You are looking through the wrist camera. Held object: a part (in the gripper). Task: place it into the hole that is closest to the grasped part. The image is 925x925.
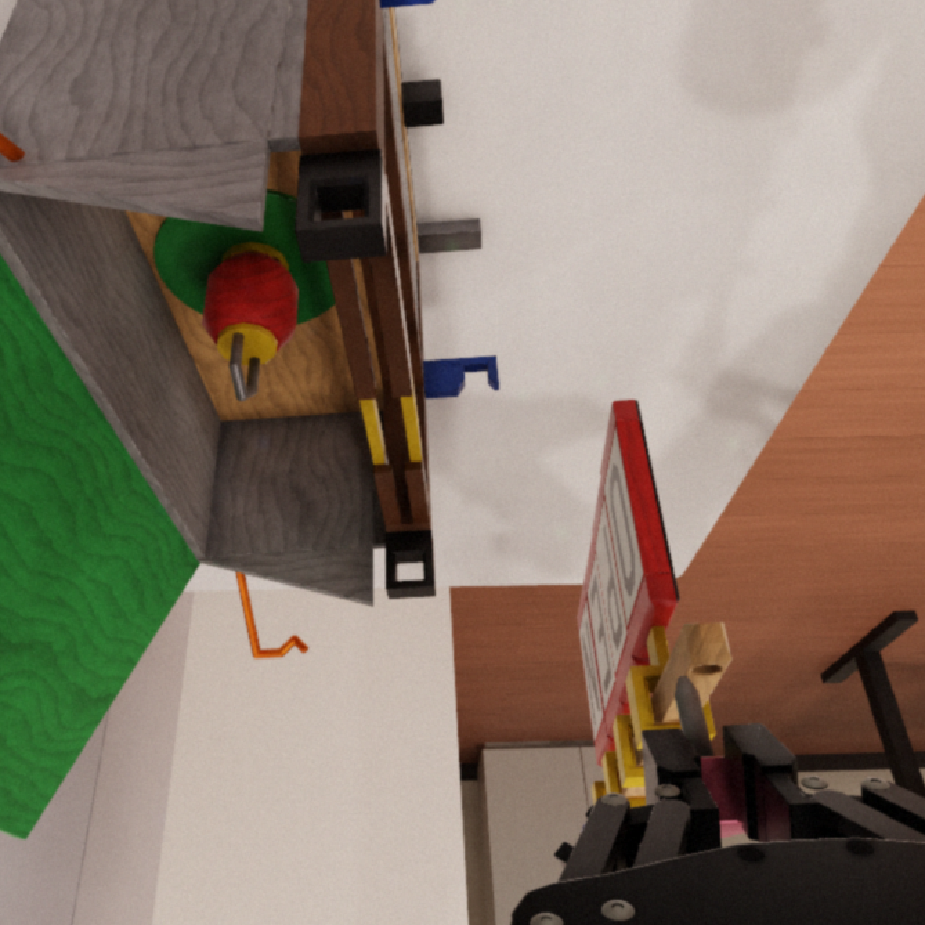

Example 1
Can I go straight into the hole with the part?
No. Tilt the part's back end 3 degrees to the far side, pivoting on its leading end. Shift the part 5.6 mm right and 4.6 mm to the far side. Then guide it straight in.
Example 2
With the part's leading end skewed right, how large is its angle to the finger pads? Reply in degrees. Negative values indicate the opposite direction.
0
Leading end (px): [682, 677]
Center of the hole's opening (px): [706, 669]
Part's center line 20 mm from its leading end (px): [704, 769]
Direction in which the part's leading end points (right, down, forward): [-0.04, -0.78, 0.62]
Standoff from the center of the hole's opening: 2.3 mm
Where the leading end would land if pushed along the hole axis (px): [680, 666]
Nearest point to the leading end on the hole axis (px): [709, 680]
